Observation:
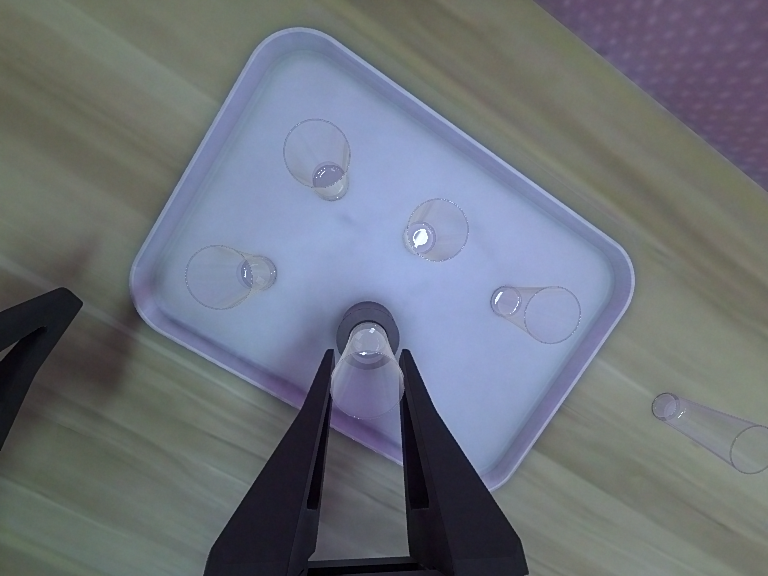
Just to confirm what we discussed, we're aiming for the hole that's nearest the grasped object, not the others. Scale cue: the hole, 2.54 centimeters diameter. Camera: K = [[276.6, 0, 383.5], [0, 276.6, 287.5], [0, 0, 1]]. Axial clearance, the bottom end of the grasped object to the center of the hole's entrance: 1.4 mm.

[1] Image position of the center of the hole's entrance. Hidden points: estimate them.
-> (368, 339)
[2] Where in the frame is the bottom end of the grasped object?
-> (368, 339)
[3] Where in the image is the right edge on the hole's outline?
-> (387, 338)
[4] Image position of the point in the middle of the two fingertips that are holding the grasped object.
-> (367, 354)
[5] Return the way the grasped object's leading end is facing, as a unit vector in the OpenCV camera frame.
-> [-0.04, -0.19, 0.98]
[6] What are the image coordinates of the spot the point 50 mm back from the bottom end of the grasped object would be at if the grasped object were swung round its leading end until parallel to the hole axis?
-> (369, 370)
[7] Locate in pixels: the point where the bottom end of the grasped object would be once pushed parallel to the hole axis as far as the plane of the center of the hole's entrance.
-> (368, 338)
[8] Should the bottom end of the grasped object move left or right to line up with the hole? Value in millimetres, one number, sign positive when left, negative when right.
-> 0.2
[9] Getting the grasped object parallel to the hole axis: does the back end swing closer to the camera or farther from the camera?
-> closer
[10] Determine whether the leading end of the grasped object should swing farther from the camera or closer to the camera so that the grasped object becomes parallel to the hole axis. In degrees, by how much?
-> farther, 5°
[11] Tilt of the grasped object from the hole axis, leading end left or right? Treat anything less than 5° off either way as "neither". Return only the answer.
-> neither
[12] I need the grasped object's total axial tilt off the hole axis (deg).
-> 6°
